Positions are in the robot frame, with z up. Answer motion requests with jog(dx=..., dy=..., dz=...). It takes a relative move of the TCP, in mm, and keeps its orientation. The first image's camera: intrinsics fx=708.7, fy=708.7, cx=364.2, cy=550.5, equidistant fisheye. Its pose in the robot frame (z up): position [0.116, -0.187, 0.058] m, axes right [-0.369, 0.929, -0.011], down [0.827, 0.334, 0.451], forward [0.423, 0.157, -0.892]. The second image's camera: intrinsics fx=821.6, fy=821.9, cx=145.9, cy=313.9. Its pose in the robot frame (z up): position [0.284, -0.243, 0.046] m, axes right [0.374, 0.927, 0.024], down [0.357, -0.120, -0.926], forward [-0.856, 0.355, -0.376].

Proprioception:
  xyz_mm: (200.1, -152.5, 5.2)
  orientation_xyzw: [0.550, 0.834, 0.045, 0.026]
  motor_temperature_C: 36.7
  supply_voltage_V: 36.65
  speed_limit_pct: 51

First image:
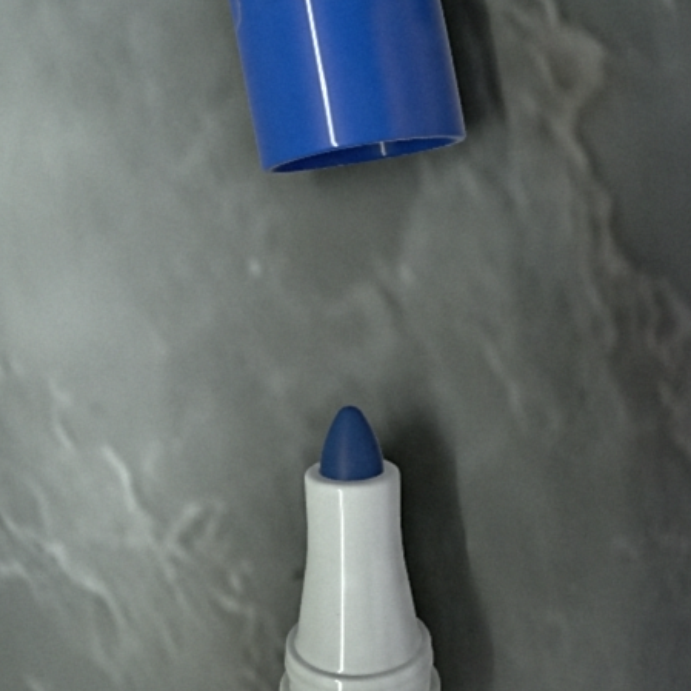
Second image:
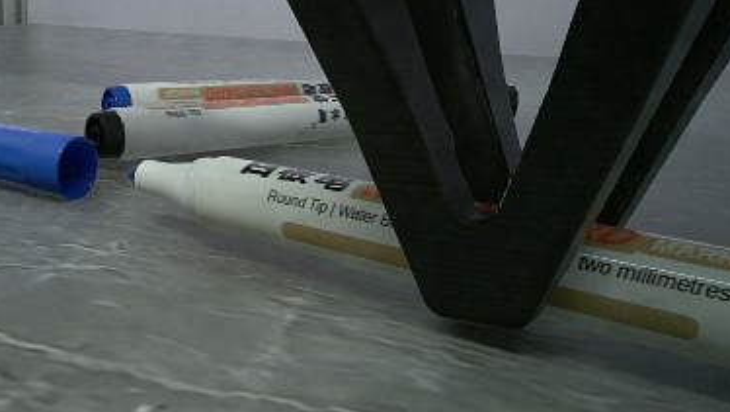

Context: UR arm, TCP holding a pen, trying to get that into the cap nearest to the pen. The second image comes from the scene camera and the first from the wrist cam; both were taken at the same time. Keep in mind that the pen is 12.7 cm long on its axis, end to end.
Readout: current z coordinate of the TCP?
5.2
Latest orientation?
[0.550, 0.834, 0.045, 0.026]
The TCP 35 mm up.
jog(dx=0.0, dy=0.0, dz=35.0)
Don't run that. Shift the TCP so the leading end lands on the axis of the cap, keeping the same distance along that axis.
jog(dx=-2.1, dy=3.4, dz=-2.3)
